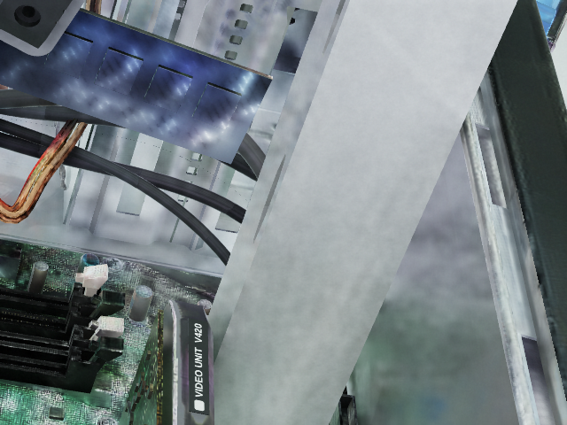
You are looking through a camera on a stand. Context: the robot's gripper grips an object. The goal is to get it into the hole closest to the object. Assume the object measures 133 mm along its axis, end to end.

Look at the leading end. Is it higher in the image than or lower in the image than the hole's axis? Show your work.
Leading end at (251,121), hole at (269,199)
Gap along the axis ≈ 8.7 mm
Pushed straight in, it lands at (283,127)
Its miss has a component of 73.1 px up in the image
Scale that way ≈ 3.77 px/mm
Offset = 73.1 / 3.77 = 19.4 mm
Answer: higher
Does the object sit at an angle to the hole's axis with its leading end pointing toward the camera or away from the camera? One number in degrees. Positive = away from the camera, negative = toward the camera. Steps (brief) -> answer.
If it were straight, the object would be seen about 79° from end-on
It's seen about 80° from end-on
Its back end leans 80 - 79 = 1° away from the camera, so its leading end points toward the camera
Answer: -1
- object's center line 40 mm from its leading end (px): (108,70)
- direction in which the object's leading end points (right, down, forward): [0.93, 0.32, 0.21]
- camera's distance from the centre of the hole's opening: 47.0 cm
